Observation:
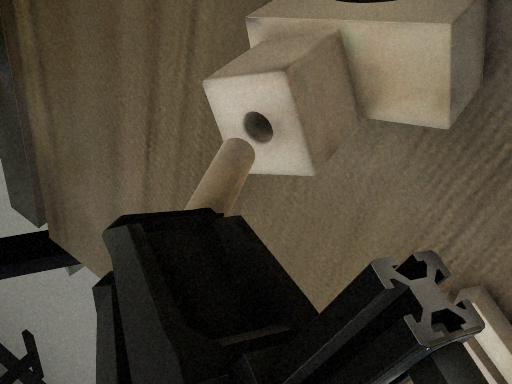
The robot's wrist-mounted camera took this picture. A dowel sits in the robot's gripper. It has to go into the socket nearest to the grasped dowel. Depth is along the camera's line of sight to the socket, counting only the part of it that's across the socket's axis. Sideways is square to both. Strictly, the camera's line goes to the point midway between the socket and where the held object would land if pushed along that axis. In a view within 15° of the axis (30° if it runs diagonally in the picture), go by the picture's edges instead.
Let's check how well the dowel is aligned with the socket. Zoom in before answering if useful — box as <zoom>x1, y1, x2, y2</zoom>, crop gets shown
<zoom>110, 50, 300, 240</zoom>
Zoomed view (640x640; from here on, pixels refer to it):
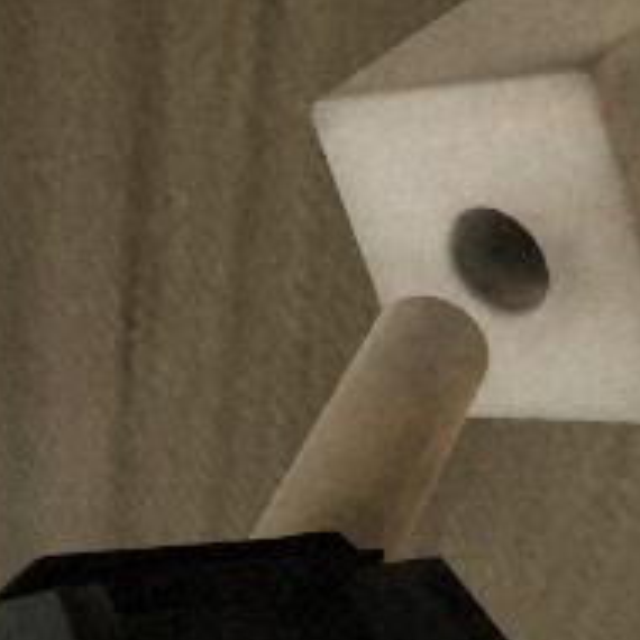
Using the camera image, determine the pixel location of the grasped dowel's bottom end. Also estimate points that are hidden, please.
(432, 345)
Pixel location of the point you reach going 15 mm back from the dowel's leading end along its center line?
(372, 458)
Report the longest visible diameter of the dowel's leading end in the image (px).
122
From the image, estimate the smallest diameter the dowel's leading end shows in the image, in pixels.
97
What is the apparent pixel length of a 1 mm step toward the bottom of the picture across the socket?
12.6
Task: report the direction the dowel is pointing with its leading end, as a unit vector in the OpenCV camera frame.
[0.25, -0.59, 0.77]
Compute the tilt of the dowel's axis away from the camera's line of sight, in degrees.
37
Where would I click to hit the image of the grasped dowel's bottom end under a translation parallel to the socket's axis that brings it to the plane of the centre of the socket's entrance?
(509, 279)
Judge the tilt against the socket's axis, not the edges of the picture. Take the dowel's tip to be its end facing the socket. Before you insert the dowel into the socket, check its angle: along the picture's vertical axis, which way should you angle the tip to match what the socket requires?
Down
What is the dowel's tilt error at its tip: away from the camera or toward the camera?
The tip is off by 15° away from the camera.
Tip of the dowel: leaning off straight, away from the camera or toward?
Away
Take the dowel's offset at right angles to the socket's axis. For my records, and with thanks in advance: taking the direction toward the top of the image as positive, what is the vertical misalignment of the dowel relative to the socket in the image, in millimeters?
-2 mm
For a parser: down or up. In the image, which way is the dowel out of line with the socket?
down
